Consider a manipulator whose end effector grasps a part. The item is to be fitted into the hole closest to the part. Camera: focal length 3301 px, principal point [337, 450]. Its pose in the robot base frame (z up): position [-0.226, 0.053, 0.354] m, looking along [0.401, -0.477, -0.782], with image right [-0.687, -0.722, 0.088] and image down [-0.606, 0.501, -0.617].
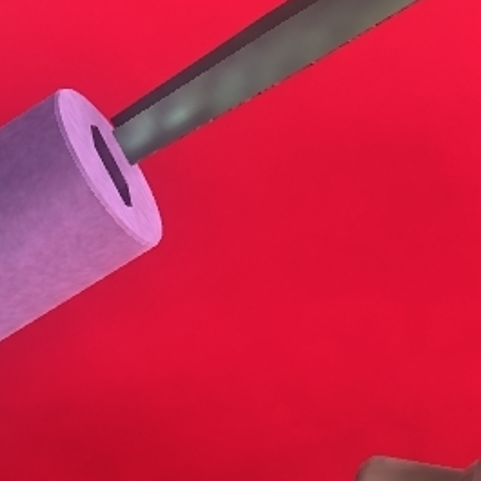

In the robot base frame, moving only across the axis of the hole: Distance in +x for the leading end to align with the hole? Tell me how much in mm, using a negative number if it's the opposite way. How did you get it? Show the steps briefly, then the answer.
Move down in the image ≈ 1.8 mm, along [-0.83, -0.01, -0.56]
Move away from the camera ≈ -1.6 mm, along [0.41, -0.69, -0.60]
x: 1.8 × -0.83 + -1.6 × 0.41 = -2.2 mm
Final answer: -2.2

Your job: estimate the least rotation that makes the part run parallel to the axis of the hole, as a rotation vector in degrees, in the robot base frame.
[-7, 0, -4]

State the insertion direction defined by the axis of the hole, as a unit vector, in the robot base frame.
[0.38, 0.73, -0.57]

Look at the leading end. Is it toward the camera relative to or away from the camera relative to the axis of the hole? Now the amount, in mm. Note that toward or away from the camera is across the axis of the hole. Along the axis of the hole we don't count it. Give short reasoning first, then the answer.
Leading end at [118, 143], hole at [111, 165]
Gap along the axis ≈ 1.9 mm
Pushed straight in, it lands at [106, 151]
Its miss has a component of 3.4 px away from the camera
Scale that way ≈ 2.09 px/mm
Offset = 3.4 / 2.09 = 1.6 mm
Final answer: away, 1.6 mm

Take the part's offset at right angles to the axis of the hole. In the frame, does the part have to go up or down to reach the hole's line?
It has to go down in the frame.

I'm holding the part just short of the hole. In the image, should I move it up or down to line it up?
down

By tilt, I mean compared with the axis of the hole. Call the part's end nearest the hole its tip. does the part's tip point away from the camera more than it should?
no

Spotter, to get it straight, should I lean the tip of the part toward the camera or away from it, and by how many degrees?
Away from the camera, 8°
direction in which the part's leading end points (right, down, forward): [-0.85, 0.51, 0.12]
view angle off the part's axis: 83°
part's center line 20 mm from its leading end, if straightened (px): [249, 62]
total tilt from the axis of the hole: 8°
